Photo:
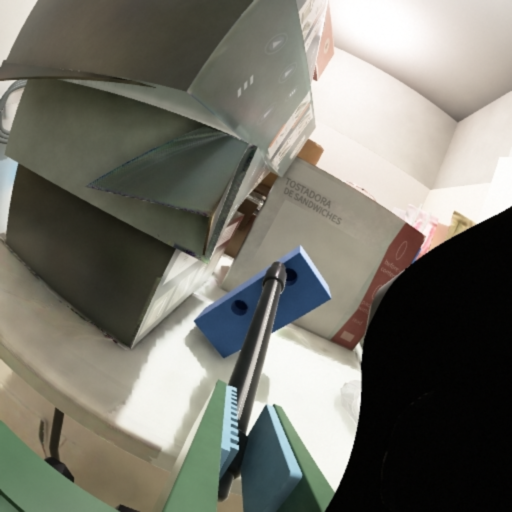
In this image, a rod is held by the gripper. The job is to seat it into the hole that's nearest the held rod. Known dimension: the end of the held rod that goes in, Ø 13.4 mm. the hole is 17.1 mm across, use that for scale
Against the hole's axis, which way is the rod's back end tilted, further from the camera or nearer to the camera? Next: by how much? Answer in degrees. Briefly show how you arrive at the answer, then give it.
If it were straight, the rod would be seen about 16° from end-on
It's seen about 23° from end-on
Its back end leans 23 - 16 = 7° further from the camera, so its leading end points nearer to the camera
So: further, 7 deg
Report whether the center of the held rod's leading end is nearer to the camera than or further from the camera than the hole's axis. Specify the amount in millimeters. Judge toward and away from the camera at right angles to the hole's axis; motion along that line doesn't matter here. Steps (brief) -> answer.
Leading end at [278, 267], hole at [288, 277]
Gap along the axis ≈ 1.4 mm
Pushed straight in, it lands at [278, 267]
Its miss has a component of 6.8 px nearer to the camera
Scale that way ≈ 1.03 px/mm
Offset = 6.8 / 1.03 = 6.6 mm
So: nearer, 6.6 mm
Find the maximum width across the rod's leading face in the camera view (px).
15 px
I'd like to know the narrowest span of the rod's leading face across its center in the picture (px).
13 px
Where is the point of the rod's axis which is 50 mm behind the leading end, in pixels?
[271, 292]
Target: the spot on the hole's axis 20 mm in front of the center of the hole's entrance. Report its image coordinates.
[286, 283]
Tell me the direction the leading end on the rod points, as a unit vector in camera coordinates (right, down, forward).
[0.18, -0.34, 0.92]
